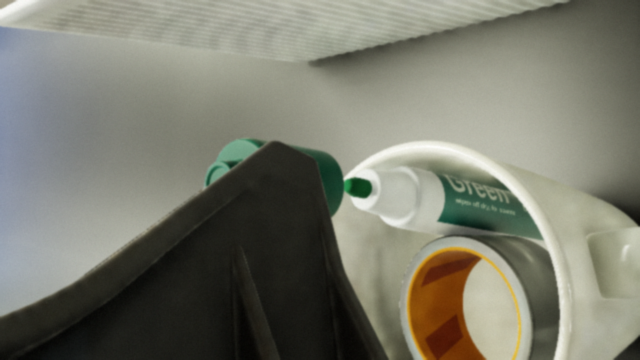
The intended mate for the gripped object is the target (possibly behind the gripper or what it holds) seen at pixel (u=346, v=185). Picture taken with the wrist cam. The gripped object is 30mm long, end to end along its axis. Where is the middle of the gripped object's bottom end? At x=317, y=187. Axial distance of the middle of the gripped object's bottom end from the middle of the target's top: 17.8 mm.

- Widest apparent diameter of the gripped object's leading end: 74 px
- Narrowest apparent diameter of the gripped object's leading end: 55 px
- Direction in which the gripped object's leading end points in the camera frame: [0.66, 0.04, 0.75]
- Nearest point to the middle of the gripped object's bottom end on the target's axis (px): x=298, y=182
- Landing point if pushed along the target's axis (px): x=365, y=190

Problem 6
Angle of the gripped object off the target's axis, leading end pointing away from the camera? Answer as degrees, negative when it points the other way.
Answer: 1.0

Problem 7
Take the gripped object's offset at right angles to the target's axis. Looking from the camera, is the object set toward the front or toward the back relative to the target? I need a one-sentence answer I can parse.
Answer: It is set toward the front.

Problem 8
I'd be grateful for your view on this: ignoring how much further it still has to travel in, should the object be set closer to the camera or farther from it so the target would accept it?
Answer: farther
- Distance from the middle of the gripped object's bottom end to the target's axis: 6.3 mm
